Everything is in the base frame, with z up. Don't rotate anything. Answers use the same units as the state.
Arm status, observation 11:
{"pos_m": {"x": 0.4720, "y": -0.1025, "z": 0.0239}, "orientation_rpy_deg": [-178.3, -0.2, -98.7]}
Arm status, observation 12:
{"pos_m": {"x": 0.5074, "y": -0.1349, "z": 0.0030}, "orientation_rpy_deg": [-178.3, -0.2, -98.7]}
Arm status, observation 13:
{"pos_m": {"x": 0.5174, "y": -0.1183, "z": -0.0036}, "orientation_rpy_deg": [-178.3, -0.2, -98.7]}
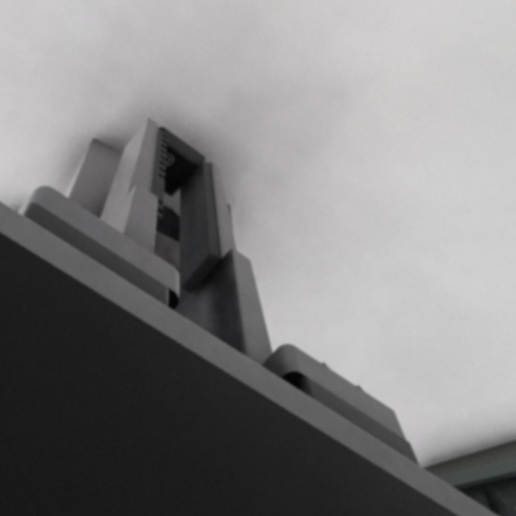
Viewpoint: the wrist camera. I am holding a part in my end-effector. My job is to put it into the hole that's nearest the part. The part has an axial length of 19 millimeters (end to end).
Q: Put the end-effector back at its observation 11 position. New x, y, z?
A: {"x": 0.4720, "y": -0.1025, "z": 0.0239}
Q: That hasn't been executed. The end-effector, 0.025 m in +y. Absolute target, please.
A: {"x": 0.5174, "y": -0.0933, "z": -0.0036}
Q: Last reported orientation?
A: [-178.3, -0.2, -98.7]
